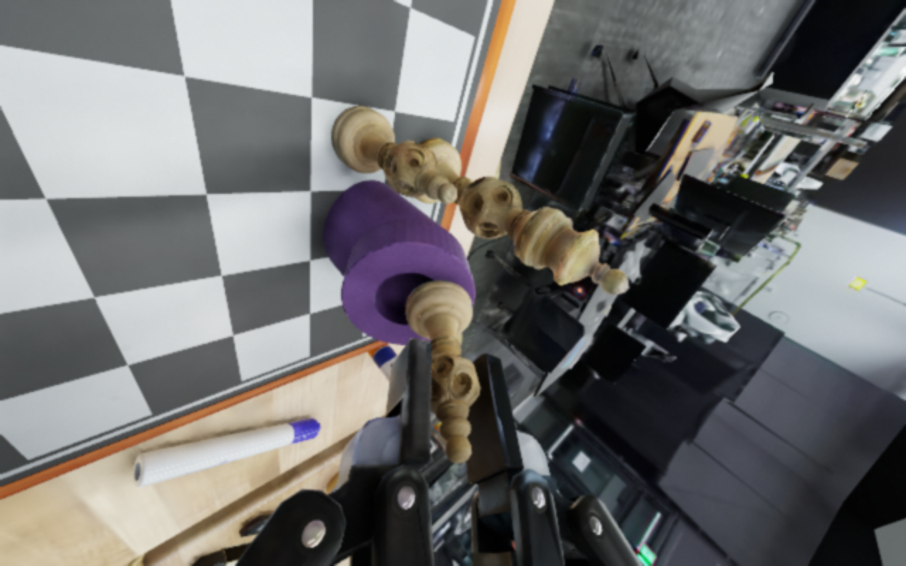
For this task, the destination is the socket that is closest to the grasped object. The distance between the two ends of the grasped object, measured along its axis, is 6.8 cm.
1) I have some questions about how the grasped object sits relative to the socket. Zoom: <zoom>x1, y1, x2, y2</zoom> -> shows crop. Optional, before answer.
<zoom>300, 220, 600, 520</zoom>
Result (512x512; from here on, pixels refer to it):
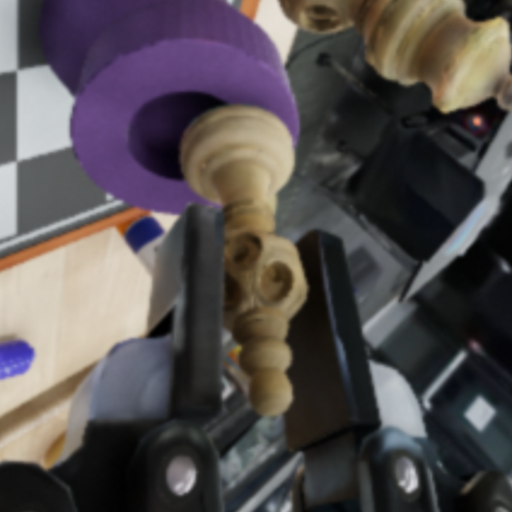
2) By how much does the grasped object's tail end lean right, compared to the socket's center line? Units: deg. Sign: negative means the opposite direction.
-0.5
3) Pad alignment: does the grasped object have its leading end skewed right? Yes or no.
yes
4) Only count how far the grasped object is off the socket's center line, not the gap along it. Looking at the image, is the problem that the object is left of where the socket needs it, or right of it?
It's right of it.
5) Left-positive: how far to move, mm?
12.6 mm
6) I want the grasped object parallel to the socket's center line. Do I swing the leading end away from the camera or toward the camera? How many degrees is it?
toward, 1.4°
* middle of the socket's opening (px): (187,139)
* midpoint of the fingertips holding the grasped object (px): (251,236)
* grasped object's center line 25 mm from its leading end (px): (244,214)
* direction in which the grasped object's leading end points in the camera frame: [-0.11, -0.58, 0.81]
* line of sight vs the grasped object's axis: 39.6°
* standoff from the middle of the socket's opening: 1.6 mm
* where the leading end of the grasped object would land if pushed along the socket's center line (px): (235,140)
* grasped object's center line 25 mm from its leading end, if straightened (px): (245,215)
